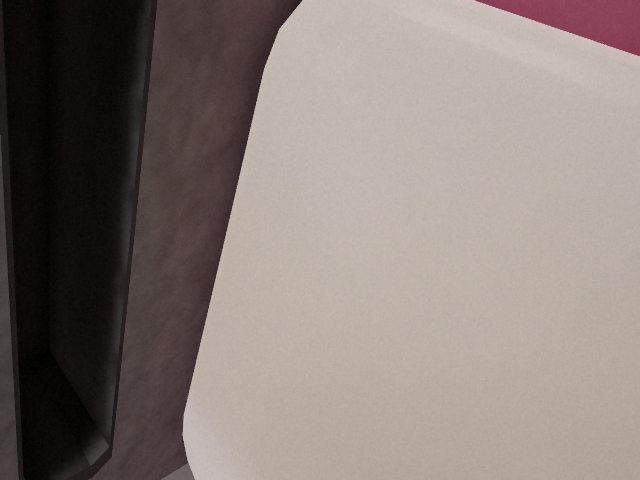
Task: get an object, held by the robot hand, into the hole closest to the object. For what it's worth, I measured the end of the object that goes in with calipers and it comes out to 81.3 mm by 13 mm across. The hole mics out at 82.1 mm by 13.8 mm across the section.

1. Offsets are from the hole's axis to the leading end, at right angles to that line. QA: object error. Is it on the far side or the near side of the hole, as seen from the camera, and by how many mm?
Far side, 7.3 mm
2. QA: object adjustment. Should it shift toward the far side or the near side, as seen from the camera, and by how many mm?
Near side, 7.3 mm
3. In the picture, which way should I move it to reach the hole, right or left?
left
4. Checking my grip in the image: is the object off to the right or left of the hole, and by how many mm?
Right, 18.4 mm
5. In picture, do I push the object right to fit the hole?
No
